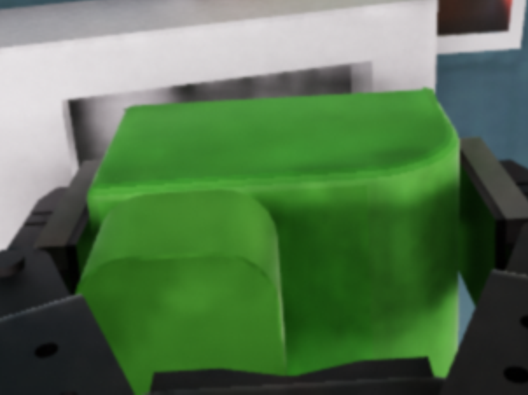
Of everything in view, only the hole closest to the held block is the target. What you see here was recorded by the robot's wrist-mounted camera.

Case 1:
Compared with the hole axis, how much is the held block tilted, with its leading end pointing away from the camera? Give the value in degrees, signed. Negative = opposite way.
6
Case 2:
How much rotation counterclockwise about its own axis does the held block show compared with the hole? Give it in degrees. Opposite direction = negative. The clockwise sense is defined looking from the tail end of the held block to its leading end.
0
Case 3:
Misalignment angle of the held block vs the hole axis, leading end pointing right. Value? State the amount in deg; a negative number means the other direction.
10
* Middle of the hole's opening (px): [232, 215]
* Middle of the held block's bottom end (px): [286, 233]
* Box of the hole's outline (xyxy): [60, 60, 374, 360]
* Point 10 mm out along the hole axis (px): [240, 240]
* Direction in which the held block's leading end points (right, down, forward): [0.00, -0.30, 0.96]
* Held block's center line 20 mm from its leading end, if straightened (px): [310, 289]
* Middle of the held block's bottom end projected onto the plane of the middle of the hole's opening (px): [277, 210]
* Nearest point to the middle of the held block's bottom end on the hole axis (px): [239, 238]
